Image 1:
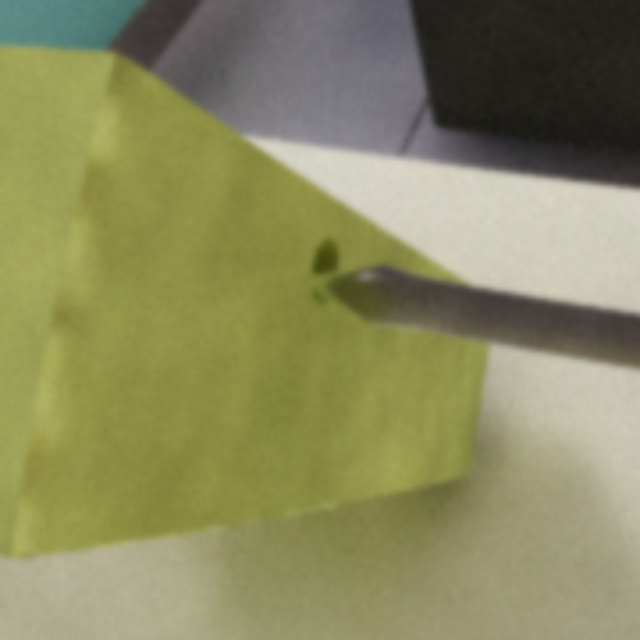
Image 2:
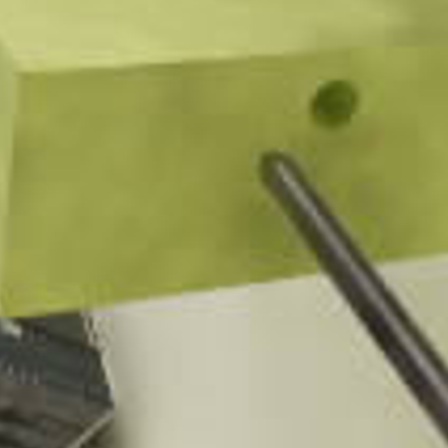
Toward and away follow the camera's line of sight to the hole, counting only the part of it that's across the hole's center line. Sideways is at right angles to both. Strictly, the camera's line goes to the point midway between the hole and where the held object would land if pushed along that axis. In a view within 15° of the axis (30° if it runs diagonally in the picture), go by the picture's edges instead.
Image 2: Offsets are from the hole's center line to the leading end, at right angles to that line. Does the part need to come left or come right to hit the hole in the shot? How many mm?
Right, 8 mm

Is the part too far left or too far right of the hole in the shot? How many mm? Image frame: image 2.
Left, 8 mm

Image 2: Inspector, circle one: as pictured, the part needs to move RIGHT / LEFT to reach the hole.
Right

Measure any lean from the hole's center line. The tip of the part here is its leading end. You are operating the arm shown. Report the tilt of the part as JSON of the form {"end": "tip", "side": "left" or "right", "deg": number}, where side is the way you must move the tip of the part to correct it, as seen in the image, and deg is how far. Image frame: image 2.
{"end": "tip", "side": "left", "deg": 4}

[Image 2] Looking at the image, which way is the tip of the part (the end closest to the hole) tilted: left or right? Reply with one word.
right

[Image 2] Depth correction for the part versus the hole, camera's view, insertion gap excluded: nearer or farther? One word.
farther

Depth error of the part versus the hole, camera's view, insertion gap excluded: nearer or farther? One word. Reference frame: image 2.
nearer

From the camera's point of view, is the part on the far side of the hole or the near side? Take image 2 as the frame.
The near side
